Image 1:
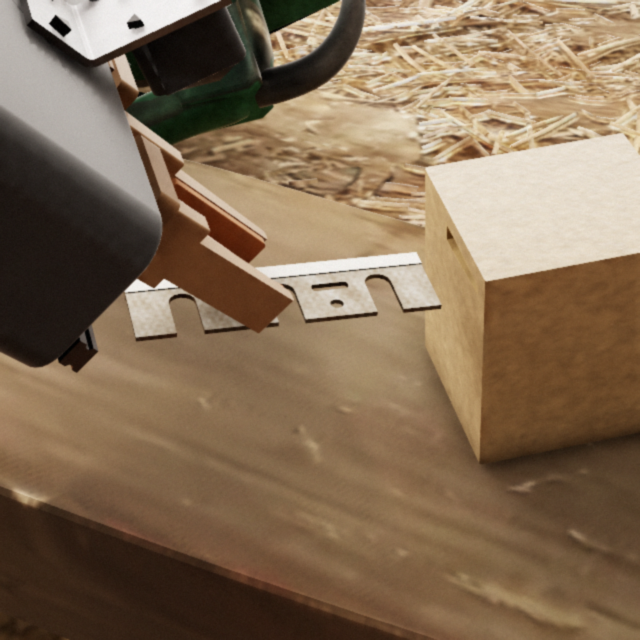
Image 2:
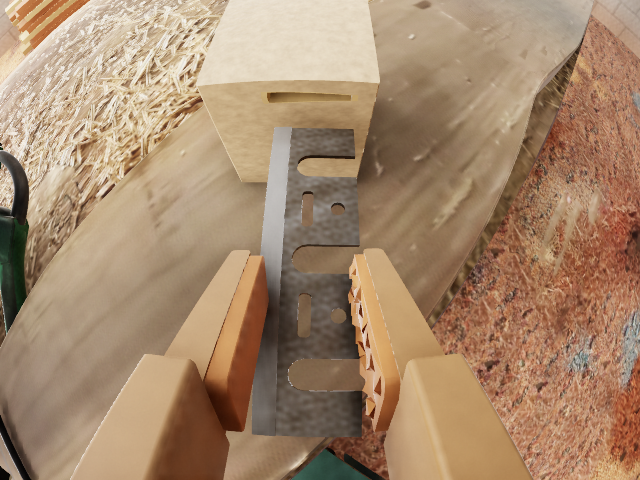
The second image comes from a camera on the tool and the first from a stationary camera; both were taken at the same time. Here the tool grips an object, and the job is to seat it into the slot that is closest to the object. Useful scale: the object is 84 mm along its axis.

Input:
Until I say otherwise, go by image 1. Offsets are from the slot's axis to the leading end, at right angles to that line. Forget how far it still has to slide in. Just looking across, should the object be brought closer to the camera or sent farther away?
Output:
closer

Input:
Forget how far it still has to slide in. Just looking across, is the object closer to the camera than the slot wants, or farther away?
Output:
farther away

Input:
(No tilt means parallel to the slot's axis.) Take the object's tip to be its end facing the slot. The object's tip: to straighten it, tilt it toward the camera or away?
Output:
Toward, by 4°.

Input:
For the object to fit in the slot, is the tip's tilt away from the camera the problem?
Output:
Yes

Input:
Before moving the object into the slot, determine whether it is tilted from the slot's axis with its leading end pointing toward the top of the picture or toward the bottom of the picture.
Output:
down

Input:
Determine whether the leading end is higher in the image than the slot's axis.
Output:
no

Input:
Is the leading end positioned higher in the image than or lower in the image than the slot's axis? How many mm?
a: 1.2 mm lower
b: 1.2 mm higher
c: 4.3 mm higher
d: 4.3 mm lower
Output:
d
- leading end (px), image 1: (428, 280)
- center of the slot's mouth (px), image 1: (460, 259)
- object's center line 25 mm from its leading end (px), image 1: (342, 289)
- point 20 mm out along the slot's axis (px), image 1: (392, 271)
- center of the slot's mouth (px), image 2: (309, 97)
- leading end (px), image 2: (313, 129)
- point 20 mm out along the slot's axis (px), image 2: (306, 148)
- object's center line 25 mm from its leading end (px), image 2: (311, 198)
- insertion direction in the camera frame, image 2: [0.02, -0.96, 0.28]
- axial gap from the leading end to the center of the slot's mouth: 10.0 mm
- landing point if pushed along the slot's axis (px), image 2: (314, 105)
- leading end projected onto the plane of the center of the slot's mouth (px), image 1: (462, 274)
